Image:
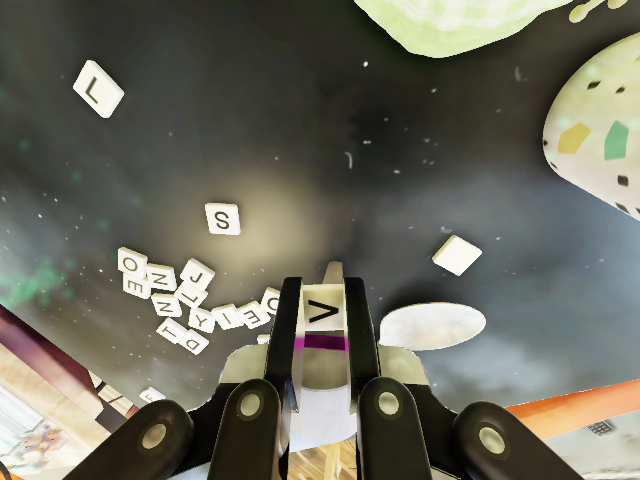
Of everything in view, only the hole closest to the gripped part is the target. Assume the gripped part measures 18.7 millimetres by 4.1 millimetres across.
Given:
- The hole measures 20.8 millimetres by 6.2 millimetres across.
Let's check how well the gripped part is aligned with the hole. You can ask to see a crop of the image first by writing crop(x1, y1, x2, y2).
crop(270, 260, 380, 370)
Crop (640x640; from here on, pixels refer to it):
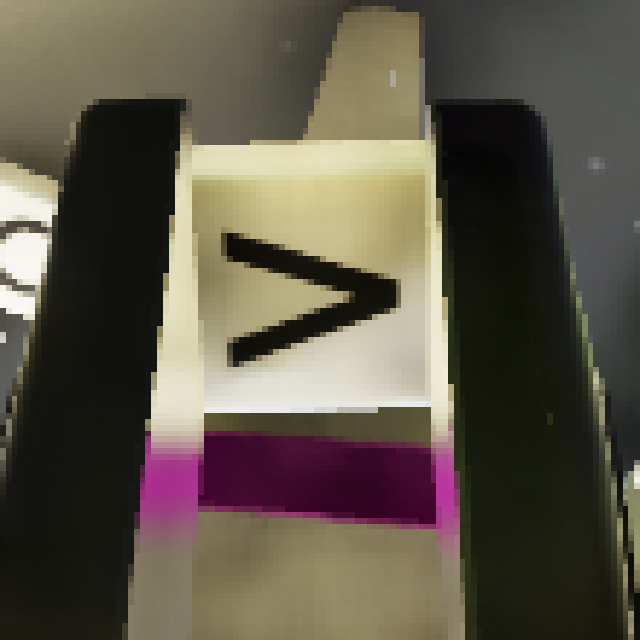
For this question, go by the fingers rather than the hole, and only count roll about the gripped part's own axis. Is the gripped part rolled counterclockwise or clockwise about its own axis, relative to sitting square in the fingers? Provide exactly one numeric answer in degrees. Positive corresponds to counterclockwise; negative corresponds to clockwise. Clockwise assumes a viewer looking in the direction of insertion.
3
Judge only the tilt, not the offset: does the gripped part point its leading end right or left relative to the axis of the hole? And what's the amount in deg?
1 degree left
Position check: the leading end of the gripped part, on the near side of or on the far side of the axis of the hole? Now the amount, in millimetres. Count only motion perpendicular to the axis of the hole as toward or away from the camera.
0.4 mm to the far side
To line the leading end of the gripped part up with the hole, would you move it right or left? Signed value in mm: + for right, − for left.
-0.6
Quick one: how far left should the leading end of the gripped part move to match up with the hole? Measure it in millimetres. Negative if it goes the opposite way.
0.6
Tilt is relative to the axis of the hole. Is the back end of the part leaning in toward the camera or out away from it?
away
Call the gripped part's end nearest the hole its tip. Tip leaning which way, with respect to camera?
Toward the camera.
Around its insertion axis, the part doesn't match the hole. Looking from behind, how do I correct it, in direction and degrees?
Clockwise by 9°
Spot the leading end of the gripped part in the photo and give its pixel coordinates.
(313, 396)
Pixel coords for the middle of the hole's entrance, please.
(308, 476)
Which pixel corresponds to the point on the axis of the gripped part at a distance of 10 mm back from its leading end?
(309, 269)
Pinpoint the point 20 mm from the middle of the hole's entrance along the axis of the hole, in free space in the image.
(298, 250)
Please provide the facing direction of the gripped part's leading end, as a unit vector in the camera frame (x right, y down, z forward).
[0.03, 0.94, 0.33]
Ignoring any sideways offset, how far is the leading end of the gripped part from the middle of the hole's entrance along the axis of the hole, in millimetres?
7.0 mm
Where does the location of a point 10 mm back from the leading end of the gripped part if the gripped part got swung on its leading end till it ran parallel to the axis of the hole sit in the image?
(308, 281)
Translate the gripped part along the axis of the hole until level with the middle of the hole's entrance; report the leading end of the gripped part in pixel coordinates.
(316, 471)
